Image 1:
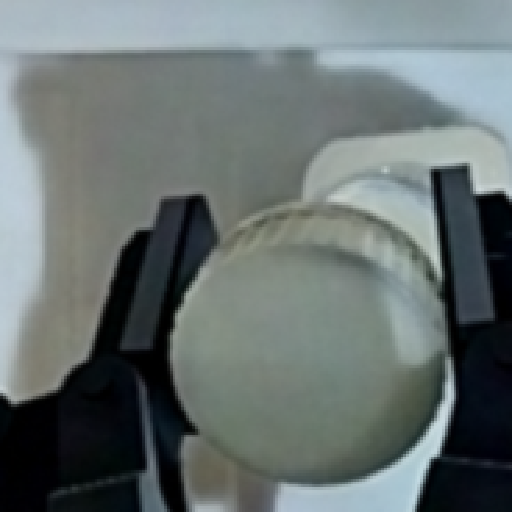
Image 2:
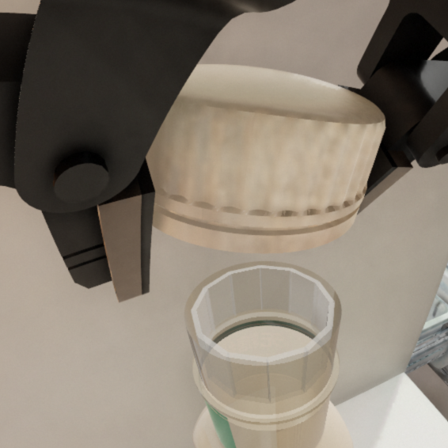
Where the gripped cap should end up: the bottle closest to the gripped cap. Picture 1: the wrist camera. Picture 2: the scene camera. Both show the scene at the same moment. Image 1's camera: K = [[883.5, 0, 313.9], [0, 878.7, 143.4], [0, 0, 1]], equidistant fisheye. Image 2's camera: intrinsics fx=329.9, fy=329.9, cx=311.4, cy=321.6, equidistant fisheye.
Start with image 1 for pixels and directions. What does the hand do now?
Swing the gripped cap's tail end 5° to the left and 10° toward the top of the picture, pivoting on its leading end. Shift the gripped cap 3.5 mm to the right and 2.1 mm toward the top of the picture. Then push it straight on.
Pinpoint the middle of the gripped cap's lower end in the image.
(320, 322)
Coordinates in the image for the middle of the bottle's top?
(372, 277)
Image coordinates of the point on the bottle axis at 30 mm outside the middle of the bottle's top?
(344, 308)
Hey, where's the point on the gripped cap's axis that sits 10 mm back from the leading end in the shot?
(313, 348)
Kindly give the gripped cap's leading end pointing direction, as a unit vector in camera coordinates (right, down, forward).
[0.12, -0.20, 0.97]
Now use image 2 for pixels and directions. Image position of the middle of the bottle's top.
(262, 305)
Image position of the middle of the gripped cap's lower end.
(246, 183)
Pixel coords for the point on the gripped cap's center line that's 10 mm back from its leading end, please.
(254, 132)
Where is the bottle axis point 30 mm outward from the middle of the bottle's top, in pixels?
(259, 187)
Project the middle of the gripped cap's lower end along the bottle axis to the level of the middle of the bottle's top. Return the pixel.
(253, 314)
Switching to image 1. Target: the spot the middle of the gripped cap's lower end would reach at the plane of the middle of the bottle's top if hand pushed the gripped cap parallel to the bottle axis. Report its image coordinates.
(354, 287)
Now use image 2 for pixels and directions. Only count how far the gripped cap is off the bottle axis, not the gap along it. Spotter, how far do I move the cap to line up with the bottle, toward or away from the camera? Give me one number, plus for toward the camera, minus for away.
-3.2 mm
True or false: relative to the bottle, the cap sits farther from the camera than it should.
False
